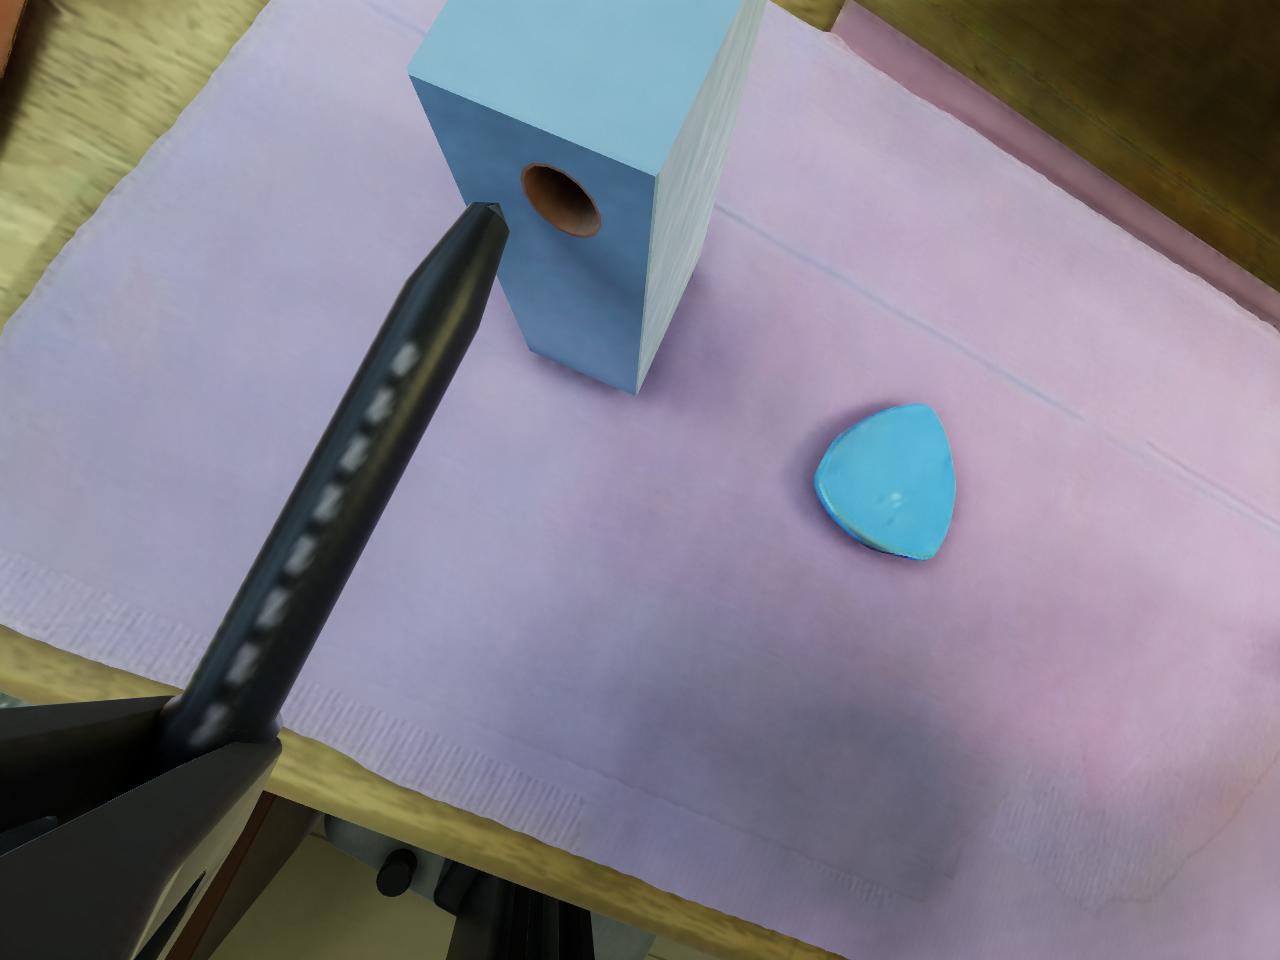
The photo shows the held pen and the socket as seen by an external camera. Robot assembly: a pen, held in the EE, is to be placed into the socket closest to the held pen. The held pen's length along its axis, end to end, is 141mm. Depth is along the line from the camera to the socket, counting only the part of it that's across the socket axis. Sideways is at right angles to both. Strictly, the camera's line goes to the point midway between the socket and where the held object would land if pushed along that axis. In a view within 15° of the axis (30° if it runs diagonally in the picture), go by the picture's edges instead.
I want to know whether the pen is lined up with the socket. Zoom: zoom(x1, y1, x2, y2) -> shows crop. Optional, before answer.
zoom(260, 30, 710, 480)
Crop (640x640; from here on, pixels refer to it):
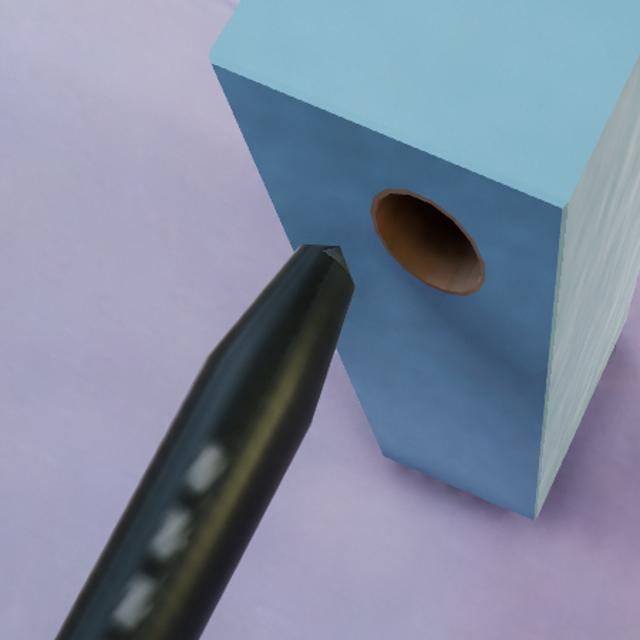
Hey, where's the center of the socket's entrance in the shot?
(428, 246)
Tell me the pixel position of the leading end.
(339, 245)
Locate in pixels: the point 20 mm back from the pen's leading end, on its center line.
(246, 418)
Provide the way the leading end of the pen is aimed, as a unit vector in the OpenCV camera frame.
[0.43, -0.90, 0.10]
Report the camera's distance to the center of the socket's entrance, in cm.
8.2 cm
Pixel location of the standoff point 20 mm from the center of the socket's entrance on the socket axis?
(341, 416)
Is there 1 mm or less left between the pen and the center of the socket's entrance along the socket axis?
no
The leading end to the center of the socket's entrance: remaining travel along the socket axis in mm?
3.6 mm
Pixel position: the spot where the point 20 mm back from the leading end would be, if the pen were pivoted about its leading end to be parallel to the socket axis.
(247, 416)
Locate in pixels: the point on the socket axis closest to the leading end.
(413, 276)
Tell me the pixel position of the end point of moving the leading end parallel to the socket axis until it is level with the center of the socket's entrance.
(355, 216)
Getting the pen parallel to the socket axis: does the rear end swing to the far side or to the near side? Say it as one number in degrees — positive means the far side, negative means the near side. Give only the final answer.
-4
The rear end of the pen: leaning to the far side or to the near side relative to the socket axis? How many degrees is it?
4° to the far side
